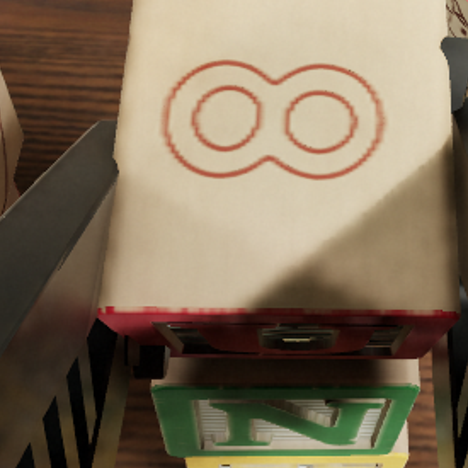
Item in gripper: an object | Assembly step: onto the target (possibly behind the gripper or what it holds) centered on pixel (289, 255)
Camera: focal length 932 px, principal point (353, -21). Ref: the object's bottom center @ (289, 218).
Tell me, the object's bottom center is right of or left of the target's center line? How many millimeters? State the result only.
Left, 0.4 mm
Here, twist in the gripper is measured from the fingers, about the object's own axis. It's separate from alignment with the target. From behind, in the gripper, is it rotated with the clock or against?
with
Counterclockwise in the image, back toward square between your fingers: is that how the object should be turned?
Yes
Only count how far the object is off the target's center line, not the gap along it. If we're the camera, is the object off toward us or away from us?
away from us
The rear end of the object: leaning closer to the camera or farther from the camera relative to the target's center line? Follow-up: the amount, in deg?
Closer, 12°
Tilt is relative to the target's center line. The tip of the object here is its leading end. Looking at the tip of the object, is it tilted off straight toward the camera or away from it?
Away
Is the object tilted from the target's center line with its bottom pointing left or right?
Right
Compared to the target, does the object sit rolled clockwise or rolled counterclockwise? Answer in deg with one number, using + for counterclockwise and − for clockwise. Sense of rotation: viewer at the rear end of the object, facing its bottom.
-1
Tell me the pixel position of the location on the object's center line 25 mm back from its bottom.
(285, 149)
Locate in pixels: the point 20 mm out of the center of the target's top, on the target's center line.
(296, 173)
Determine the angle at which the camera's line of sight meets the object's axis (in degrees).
14°
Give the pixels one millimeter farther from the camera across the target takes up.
8.1
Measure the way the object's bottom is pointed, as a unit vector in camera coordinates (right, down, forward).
[-0.05, 0.47, 0.88]
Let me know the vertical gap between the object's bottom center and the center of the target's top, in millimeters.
6.1 mm
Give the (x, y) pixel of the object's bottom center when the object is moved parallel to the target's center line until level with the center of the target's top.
(287, 241)
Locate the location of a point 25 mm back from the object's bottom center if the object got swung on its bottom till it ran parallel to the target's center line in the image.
(298, 99)
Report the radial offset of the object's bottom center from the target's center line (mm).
1.7 mm
